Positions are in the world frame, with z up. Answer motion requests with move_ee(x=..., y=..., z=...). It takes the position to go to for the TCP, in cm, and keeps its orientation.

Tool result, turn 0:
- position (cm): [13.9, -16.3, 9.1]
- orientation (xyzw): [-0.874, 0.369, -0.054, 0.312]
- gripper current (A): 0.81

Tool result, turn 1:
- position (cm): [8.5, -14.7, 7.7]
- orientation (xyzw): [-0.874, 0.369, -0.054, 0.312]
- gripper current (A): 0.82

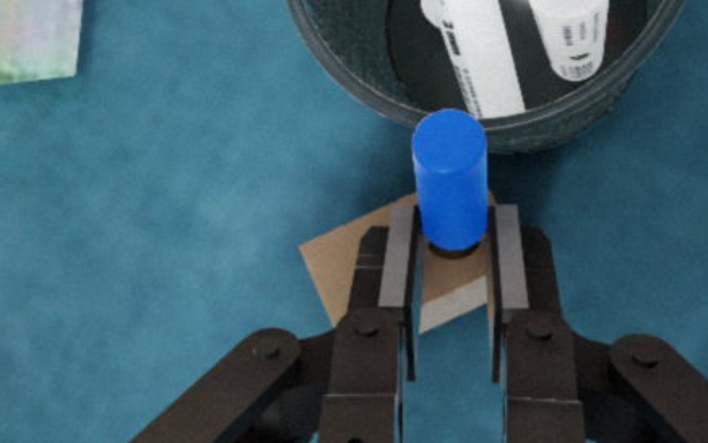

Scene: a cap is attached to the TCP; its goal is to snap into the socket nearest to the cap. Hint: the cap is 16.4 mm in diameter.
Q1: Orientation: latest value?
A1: [-0.874, 0.369, -0.054, 0.312]

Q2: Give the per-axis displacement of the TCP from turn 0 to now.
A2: [-5.4, 1.6, -1.4]
